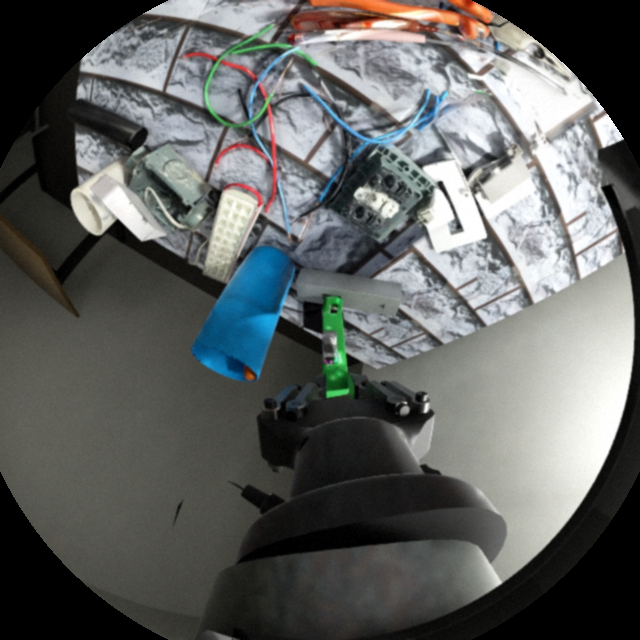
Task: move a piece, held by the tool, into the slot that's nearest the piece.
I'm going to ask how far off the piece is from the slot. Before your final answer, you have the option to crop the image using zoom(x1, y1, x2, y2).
zoom(280, 250, 390, 360)
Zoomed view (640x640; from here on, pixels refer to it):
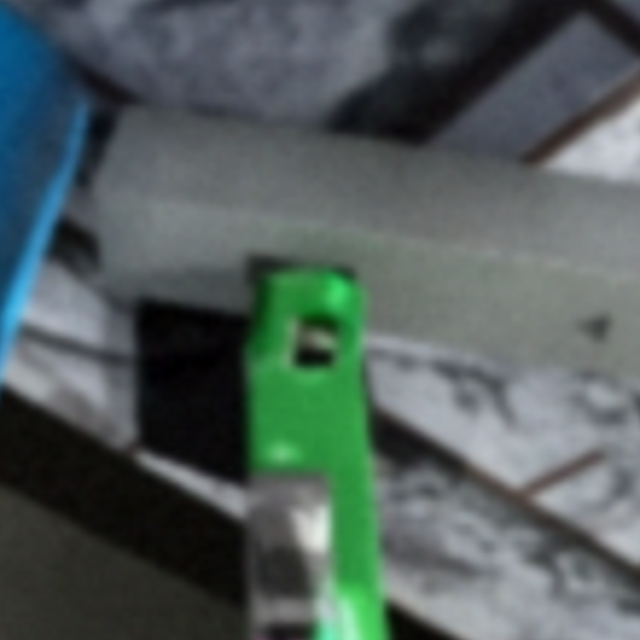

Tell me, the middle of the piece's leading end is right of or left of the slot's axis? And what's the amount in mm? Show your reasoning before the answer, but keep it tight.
Leading end at [306, 285], slot at [298, 277]
Gap along the axis ≈ 4.5 mm
Pushed straight in, it lands at [309, 270]
Its miss has a component of 9.2 px right
Scale that way ≈ 4.26 px/mm
Offset = 9.2 / 4.26 = 2.2 mm
Final answer: 2.2 mm right

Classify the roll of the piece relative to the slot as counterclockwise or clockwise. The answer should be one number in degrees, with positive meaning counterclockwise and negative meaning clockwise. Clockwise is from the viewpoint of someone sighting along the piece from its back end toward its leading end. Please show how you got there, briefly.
Across its leading end, its midline runs from [279, 284] to [332, 285]
Matched to the slot, that would run from [279, 284] to [332, 286]
So it's rolled about 2° counterclockwise
Final answer: 2

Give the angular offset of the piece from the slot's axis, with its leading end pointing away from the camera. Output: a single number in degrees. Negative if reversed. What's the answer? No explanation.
16

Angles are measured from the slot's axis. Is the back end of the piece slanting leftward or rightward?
It slants rightward.

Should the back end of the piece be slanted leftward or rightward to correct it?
It should be slanted leftward.

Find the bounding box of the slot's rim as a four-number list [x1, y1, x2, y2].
[243, 251, 355, 302]

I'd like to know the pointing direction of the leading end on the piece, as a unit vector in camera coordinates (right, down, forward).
[0.03, -0.64, 0.77]

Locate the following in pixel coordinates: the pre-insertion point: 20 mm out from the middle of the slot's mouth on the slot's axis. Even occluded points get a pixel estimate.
[281, 343]

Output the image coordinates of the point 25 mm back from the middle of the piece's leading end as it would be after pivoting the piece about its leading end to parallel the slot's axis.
[284, 369]
